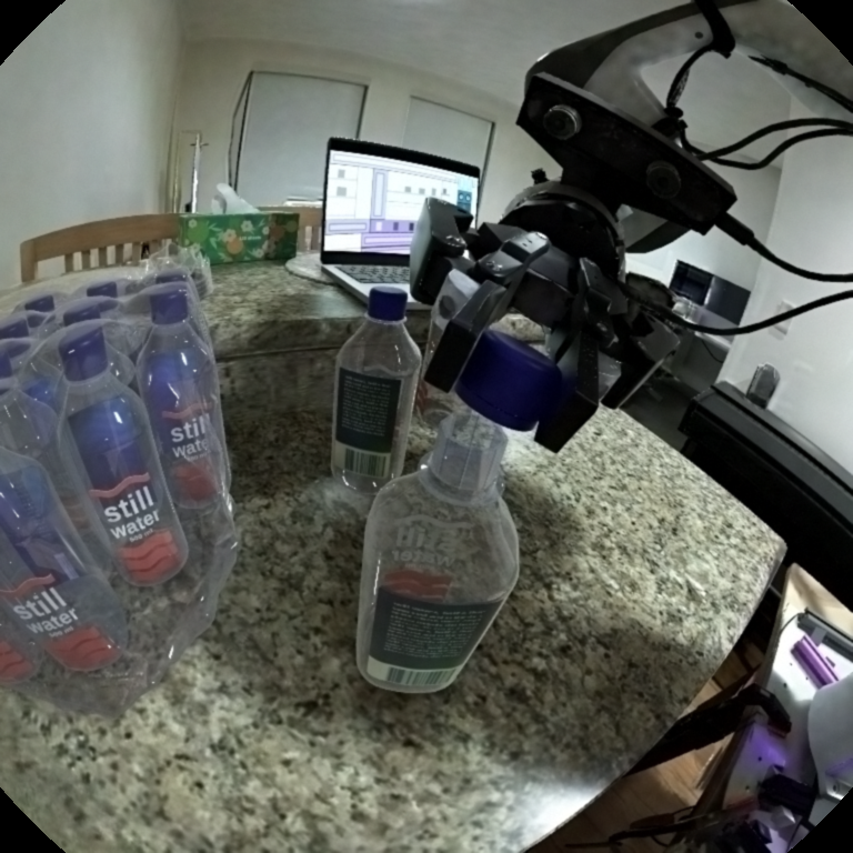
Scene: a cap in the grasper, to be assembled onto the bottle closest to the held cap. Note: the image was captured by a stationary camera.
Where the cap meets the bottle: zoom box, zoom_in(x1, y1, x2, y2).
zoom_in(400, 330, 570, 500)
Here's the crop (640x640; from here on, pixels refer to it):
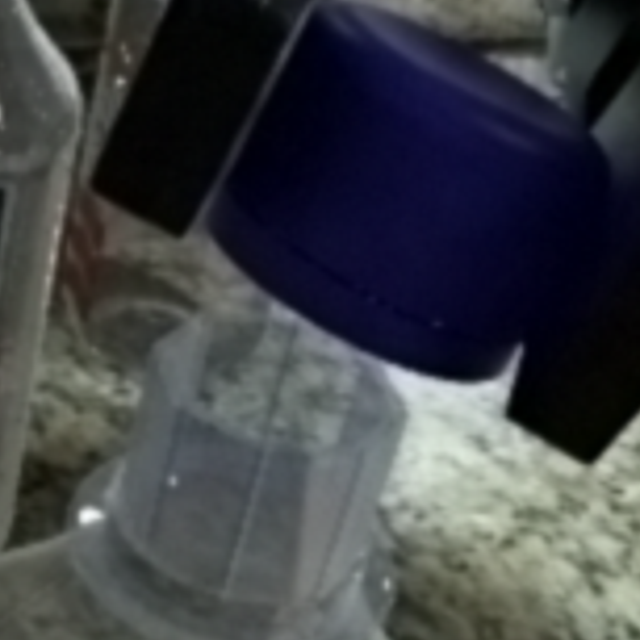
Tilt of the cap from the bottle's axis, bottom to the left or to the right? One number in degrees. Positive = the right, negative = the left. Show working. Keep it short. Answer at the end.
Bottom at (354, 282)
20 mm back along its center line: (469, 76)
If it were straight, that would be at (416, 63)
The difference has a component of 55.2 px to the right
At about 12.57 px/mm, that's 55.2 / 12.57 = 4.4 mm
Its top leans asin(4.4 / 20) = 13° that way, so its bottom points to the left
Answer: -13
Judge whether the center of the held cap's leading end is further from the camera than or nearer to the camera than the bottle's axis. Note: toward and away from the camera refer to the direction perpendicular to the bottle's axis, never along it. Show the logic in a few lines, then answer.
Bottom at (354, 282), bottle at (280, 379)
Gap along the axis ≈ 12.2 mm
Pushed straight on, it lands at (319, 402)
Its miss has a component of 10.9 px nearer to the camera
Scale that way ≈ 5.81 px/mm
Offset = 10.9 / 5.81 = 1.9 mm
Answer: nearer
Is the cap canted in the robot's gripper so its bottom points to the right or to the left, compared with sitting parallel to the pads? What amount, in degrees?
1° right
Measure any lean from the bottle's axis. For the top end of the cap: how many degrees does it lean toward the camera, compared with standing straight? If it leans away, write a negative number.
-8°
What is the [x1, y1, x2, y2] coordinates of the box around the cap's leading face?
[199, 191, 504, 385]
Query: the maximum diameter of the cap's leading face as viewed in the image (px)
347
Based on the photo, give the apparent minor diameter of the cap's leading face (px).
105
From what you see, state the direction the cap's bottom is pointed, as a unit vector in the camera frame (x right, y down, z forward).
[-0.41, 0.81, 0.42]
